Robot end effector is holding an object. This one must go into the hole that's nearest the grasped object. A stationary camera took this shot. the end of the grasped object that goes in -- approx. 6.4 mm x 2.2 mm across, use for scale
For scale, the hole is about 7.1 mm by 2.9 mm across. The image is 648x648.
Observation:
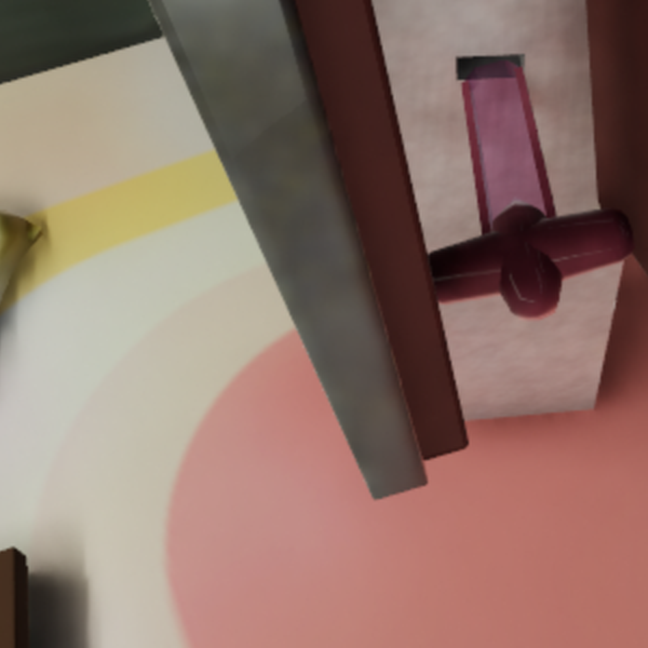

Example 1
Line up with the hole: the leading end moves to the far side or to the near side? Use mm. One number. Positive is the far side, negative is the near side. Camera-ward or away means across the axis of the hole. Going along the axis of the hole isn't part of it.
0.1
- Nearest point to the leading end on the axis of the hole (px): (491, 72)
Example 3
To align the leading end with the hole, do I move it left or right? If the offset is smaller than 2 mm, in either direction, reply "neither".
neither
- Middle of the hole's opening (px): (490, 67)
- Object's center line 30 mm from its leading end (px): (533, 299)
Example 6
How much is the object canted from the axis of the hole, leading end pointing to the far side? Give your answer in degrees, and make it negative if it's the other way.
0
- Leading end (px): (491, 71)
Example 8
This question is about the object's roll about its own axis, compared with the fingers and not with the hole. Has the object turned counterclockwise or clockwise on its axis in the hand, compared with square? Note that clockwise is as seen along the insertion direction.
Counterclockwise
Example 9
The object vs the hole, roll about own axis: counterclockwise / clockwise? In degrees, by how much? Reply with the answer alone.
Counterclockwise, 14°
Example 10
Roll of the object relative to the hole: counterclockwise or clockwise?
Counterclockwise
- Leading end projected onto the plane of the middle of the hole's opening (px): (491, 66)
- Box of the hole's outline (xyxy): [455, 54, 524, 80]
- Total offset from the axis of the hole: 0.1 mm
